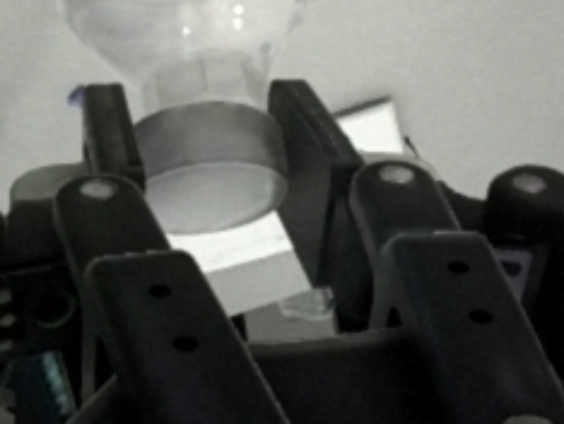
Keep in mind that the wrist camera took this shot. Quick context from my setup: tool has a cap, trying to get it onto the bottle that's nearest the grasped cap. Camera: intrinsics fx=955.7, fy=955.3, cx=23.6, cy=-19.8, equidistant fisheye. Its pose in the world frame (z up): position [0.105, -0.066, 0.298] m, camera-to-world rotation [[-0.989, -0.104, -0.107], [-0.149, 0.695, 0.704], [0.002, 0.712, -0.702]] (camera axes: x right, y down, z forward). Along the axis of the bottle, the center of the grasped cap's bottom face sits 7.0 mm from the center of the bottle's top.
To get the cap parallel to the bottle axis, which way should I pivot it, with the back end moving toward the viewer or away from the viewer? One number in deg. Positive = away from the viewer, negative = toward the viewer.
-6
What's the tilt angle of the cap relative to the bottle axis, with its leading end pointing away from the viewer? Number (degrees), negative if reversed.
-6
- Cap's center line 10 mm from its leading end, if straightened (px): (204, 190)
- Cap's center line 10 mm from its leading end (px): (204, 193)
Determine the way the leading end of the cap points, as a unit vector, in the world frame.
[0.03, -0.10, -0.99]
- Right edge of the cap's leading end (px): (281, 129)
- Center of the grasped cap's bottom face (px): (198, 142)
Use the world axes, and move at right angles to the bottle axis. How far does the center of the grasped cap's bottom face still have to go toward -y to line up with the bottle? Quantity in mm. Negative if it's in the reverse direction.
-5
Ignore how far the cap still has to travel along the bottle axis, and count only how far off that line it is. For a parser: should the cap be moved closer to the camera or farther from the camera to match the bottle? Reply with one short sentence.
It should be moved farther from the camera.
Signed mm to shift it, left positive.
-3 mm
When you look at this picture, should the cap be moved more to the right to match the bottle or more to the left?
right
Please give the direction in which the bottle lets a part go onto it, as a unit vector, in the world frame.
[0.00, 0.00, -1.00]
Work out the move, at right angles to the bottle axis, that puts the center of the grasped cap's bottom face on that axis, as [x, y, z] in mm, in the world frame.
[-4.8, 4.9, 0.0]
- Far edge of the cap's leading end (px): (204, 178)
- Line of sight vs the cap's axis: 62°
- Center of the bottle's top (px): (211, 128)
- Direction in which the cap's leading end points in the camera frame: [-0.01, -0.78, 0.62]
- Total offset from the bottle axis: 7 mm
